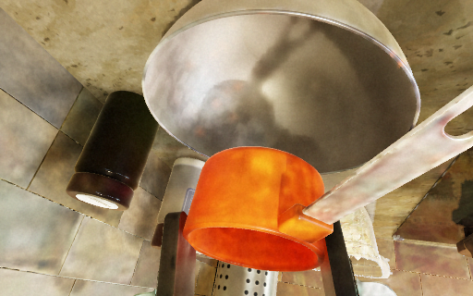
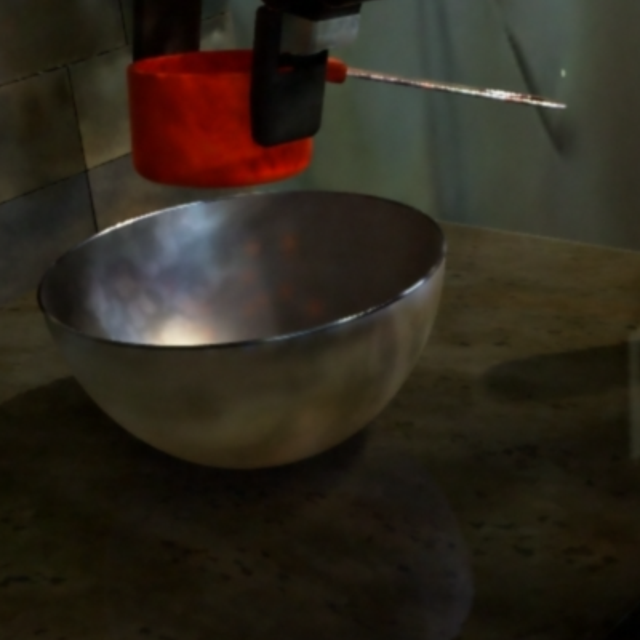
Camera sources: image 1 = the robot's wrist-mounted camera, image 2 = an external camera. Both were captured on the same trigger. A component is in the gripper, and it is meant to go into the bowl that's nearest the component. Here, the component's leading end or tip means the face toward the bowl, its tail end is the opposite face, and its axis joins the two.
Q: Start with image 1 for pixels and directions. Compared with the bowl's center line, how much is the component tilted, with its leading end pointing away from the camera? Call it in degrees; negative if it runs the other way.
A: 7
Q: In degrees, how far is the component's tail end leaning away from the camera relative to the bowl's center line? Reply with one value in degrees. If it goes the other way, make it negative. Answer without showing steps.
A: -7
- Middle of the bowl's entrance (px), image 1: x=269, y=124
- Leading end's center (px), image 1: x=261, y=177
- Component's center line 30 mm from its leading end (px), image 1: x=251, y=247
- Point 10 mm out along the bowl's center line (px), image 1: x=266, y=142
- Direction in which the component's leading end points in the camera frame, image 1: [0.18, -0.81, 0.56]
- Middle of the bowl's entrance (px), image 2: x=235, y=256
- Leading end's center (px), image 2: x=222, y=170
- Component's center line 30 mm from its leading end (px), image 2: x=218, y=68
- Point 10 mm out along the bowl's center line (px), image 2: x=230, y=225
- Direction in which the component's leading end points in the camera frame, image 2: [0.06, 0.96, 0.27]
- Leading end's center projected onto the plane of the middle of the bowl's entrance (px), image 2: x=234, y=257
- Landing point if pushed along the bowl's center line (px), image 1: x=269, y=124
